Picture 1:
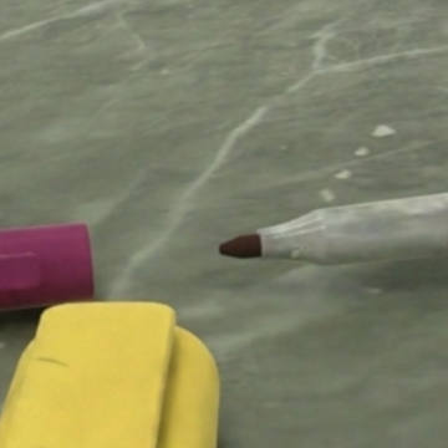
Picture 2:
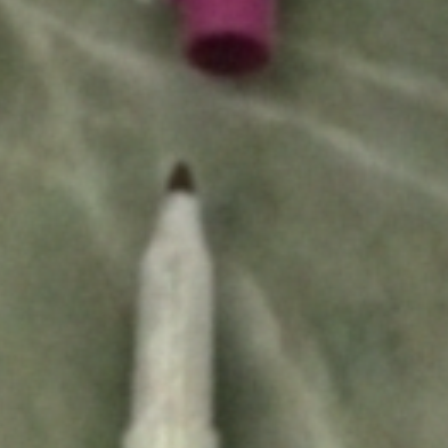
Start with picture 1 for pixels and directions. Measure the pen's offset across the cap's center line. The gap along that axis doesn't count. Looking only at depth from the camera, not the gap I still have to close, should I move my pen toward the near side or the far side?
Toward the far side.
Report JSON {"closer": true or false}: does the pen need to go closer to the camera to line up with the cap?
{"closer": false}
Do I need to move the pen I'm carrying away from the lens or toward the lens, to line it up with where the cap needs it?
I need to move it away from the lens.
